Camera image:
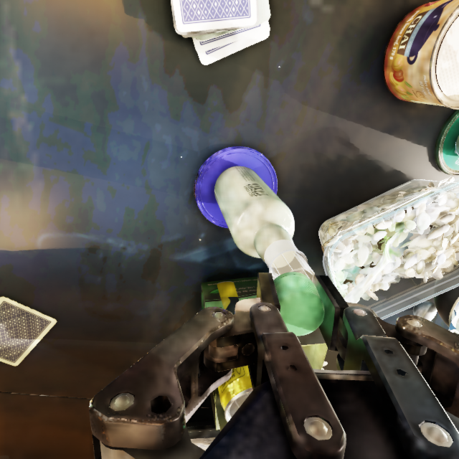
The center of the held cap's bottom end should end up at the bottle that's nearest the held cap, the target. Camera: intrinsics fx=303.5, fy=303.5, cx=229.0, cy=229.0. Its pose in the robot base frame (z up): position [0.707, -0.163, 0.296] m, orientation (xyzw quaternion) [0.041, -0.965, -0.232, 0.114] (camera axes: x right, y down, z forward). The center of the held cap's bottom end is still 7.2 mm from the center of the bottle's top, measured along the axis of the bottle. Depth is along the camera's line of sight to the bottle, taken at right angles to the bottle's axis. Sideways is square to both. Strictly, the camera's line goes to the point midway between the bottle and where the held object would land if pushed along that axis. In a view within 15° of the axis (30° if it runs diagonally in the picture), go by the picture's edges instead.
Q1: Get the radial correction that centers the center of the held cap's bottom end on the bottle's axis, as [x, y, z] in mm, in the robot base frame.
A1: [-6.9, -1.4, 0.0]

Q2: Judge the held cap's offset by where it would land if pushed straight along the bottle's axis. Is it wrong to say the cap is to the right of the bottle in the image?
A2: Yes

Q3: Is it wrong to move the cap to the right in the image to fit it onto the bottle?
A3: No

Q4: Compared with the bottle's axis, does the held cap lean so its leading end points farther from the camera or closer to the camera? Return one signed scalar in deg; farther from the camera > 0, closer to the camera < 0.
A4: 15

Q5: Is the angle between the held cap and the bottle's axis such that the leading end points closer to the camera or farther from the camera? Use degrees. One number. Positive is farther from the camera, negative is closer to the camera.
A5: 15

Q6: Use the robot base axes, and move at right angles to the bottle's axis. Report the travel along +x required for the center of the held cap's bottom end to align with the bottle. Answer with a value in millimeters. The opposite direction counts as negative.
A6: -7

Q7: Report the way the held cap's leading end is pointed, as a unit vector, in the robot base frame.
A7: [-0.24, 0.14, -0.96]

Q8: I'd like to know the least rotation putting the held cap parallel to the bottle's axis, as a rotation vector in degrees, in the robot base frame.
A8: [-8, -14, 0]
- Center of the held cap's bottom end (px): [291, 292]
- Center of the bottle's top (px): [298, 282]
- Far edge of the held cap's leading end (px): [301, 310]
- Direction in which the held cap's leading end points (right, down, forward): [0.03, -0.31, 0.95]
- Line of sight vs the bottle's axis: 45°
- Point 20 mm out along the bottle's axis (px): [314, 306]
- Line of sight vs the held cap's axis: 31°
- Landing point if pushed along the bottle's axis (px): [286, 284]
